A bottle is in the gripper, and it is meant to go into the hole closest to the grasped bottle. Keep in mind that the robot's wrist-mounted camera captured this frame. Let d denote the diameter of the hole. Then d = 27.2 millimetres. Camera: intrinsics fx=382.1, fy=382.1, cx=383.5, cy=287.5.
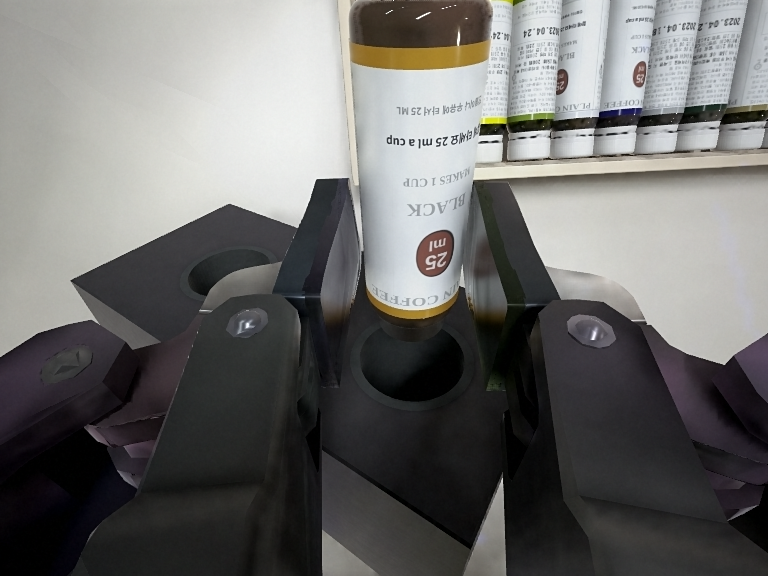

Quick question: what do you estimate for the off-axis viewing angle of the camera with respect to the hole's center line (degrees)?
41

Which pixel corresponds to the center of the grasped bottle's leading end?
(411, 317)

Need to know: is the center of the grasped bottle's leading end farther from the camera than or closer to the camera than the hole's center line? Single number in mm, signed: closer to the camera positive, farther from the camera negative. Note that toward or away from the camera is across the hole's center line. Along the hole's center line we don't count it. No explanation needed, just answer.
-12

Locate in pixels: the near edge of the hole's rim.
(409, 401)

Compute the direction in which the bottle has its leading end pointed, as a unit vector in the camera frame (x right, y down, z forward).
[0.03, 0.77, 0.64]

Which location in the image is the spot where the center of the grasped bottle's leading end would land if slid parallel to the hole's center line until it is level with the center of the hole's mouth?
(410, 324)

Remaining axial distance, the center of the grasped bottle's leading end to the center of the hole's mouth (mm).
3 mm

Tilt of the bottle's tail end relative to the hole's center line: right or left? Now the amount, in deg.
1 degree left

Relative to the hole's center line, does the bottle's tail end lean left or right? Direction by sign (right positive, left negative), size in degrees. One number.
-1

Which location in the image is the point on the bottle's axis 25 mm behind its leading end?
(413, 242)

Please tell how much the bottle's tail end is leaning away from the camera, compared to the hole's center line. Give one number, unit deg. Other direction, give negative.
-1

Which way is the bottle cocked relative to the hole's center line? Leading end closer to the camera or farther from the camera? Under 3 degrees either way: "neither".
neither

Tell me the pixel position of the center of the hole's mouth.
(411, 356)

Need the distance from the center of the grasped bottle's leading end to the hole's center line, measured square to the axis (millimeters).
12
